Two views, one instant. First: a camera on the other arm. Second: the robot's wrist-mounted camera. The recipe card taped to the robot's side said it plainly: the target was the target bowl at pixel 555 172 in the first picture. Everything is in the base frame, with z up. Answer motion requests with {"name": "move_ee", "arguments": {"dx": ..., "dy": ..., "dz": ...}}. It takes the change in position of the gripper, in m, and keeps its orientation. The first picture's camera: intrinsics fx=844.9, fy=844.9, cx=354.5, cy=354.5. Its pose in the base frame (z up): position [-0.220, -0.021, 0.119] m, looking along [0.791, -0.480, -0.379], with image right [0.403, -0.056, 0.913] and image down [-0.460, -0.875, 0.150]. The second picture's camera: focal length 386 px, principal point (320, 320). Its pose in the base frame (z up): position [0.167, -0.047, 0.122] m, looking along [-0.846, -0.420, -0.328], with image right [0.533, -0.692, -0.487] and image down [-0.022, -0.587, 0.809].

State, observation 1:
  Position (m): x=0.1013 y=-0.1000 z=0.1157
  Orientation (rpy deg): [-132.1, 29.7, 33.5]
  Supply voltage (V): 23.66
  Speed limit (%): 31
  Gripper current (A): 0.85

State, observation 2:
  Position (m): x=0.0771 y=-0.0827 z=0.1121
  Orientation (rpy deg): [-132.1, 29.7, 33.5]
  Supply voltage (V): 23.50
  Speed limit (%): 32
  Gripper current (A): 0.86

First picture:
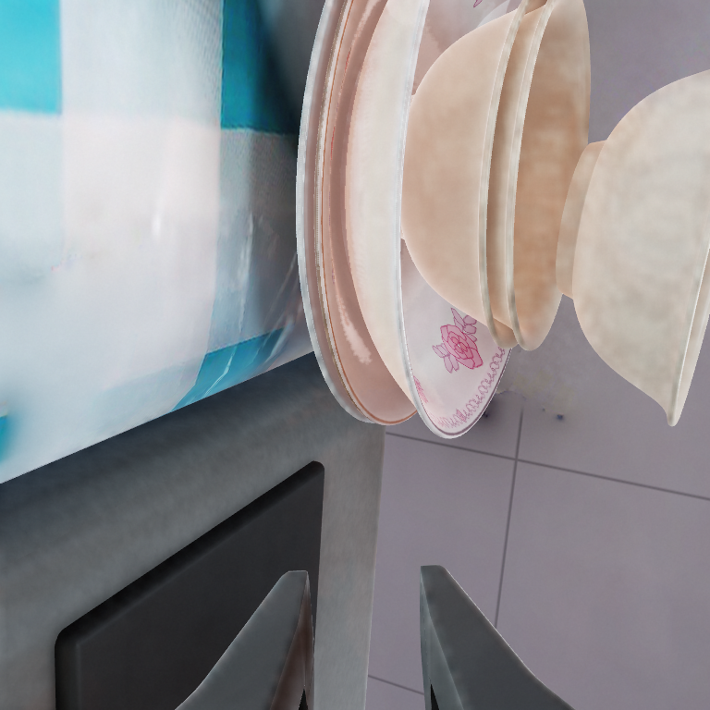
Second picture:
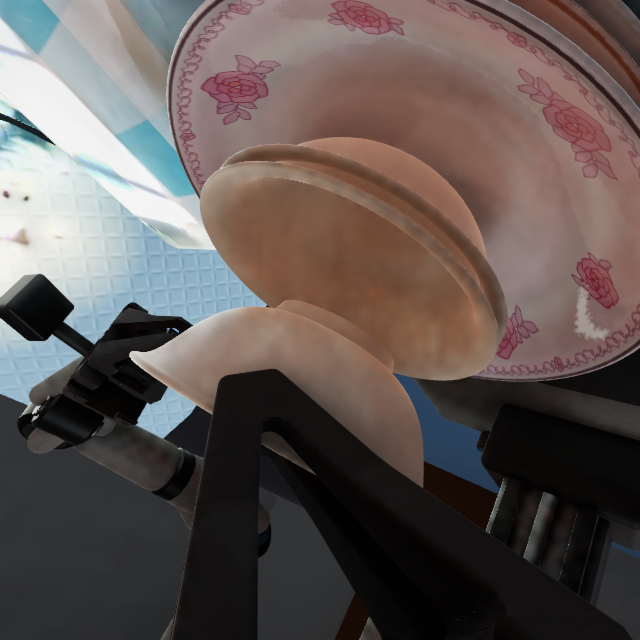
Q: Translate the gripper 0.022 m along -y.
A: {"name": "move_ee", "arguments": {"dx": 0.0000, "dy": -0.0220, "dz": 0.0000}}
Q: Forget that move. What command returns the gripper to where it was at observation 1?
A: {"name": "move_ee", "arguments": {"dx": 0.0242, "dy": -0.0173, "dz": 0.0036}}
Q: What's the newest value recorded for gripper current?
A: 0.86 A
